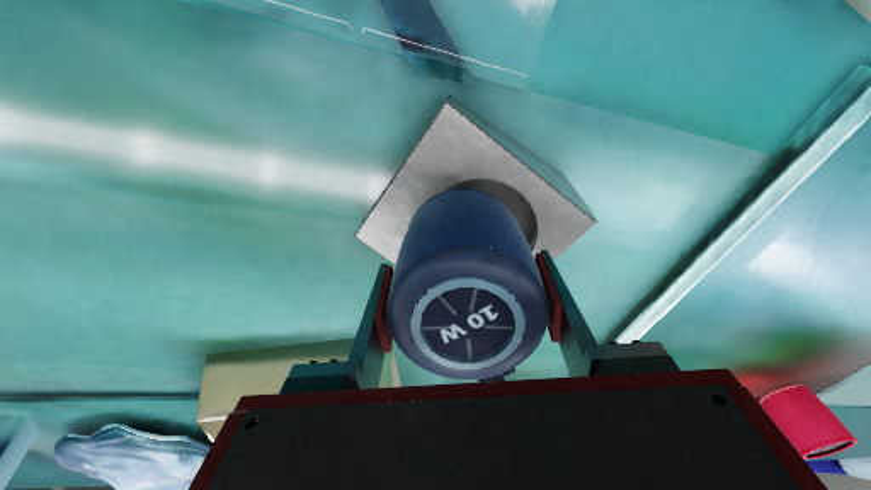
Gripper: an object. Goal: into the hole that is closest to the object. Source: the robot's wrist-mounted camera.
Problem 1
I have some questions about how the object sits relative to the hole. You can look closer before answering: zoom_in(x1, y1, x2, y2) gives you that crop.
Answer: zoom_in(320, 70, 600, 350)
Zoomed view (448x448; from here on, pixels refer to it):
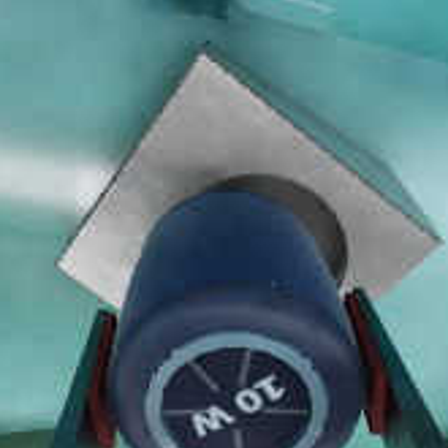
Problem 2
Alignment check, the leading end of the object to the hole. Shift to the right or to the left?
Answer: right
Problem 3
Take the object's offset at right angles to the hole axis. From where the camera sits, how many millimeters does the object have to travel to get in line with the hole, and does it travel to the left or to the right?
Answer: 11.0 mm, to the right
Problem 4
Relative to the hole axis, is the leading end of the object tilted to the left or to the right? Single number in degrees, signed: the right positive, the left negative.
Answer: -8
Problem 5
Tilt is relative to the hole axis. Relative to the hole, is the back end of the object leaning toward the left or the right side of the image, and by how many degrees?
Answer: Toward the right side, 8 degrees
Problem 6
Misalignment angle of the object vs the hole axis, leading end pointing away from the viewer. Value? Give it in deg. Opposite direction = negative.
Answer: 2
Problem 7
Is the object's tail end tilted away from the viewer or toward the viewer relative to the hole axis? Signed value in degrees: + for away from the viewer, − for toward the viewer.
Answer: -2
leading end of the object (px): [227, 273]
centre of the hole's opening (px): [257, 259]
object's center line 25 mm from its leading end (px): [229, 302]
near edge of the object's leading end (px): [244, 188]
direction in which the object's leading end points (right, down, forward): [0.04, -0.44, 0.90]
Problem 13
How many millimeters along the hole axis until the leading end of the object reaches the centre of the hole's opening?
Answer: Unclear from this far: roughly 5 to 32 mm. A closer look would settle it.
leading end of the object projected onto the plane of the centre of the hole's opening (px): [231, 259]
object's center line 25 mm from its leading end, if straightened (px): [220, 302]
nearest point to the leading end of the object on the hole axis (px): [254, 274]
